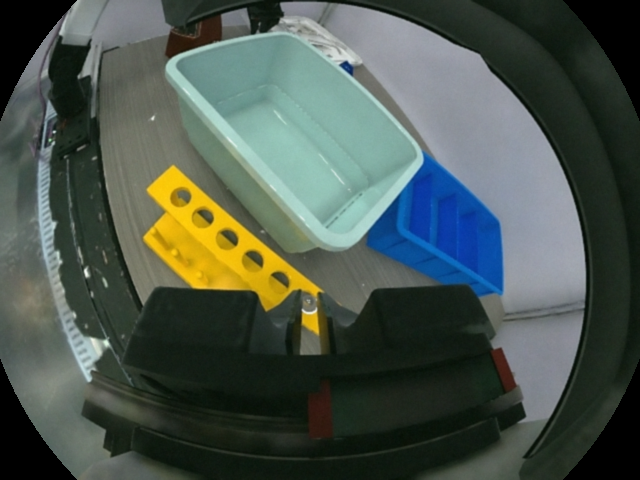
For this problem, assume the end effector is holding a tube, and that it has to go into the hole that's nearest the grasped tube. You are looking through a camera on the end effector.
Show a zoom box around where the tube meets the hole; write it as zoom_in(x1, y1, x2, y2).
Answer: zoom_in(250, 250, 350, 350)
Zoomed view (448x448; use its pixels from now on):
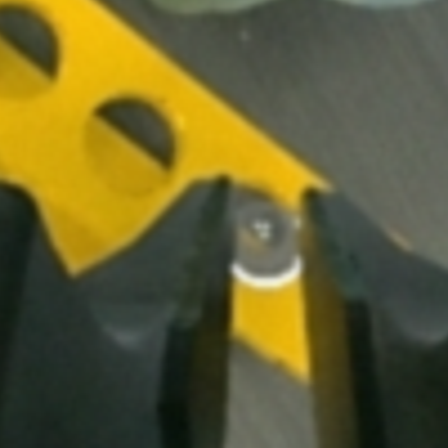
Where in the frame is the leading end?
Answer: (262, 229)
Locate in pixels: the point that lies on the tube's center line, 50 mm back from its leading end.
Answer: (264, 237)
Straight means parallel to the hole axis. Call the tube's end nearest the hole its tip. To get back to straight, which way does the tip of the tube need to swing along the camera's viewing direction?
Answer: Toward the camera
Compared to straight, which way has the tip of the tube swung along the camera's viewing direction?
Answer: Away from the camera
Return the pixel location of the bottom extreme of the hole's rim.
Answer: (257, 281)
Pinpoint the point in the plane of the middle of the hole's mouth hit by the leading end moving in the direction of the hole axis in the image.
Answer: (253, 229)
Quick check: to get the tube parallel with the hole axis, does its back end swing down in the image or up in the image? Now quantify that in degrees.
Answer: Up, 2 degrees
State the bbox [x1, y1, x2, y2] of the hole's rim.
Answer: [204, 181, 299, 281]
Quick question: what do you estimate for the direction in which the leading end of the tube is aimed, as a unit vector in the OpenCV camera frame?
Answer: [-0.05, 0.23, 0.97]
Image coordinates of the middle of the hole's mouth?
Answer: (252, 231)
